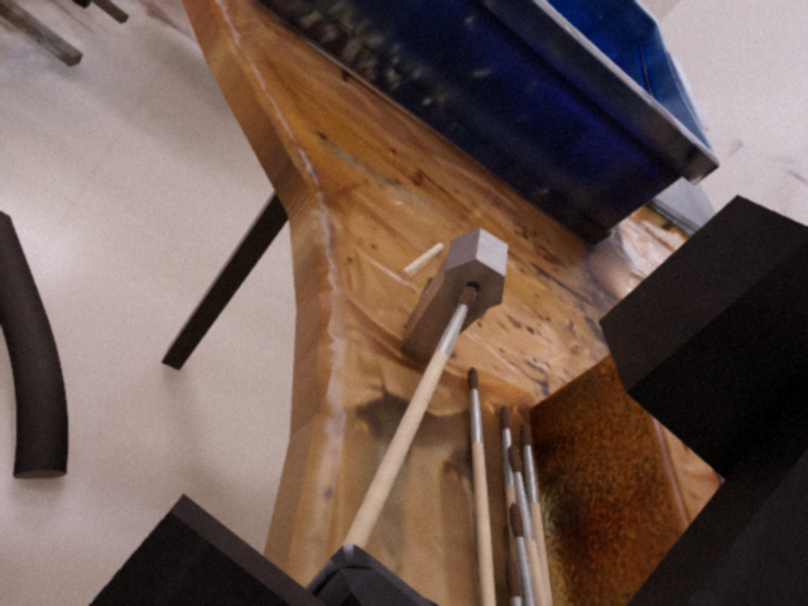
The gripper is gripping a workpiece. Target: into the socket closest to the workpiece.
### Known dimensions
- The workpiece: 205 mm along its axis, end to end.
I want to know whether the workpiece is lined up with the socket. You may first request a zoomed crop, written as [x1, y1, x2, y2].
[410, 200, 540, 330]
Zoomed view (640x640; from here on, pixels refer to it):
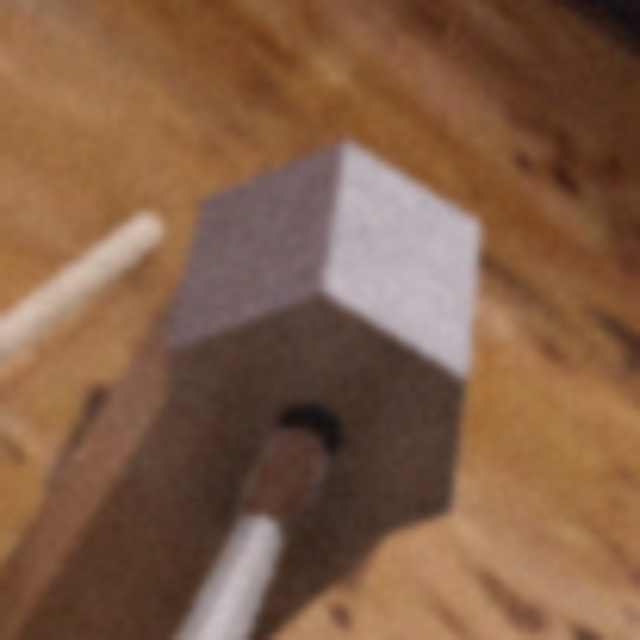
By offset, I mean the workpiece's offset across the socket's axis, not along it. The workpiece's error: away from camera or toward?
Toward the camera.
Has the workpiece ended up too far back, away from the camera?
No
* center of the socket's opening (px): (310, 432)
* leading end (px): (308, 428)
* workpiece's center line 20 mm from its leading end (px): (254, 546)
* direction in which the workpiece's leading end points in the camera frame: [0.33, -0.56, 0.76]
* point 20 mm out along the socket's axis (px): (291, 556)
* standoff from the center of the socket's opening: 2.7 mm
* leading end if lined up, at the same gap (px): (307, 448)
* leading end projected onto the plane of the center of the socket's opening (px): (310, 412)
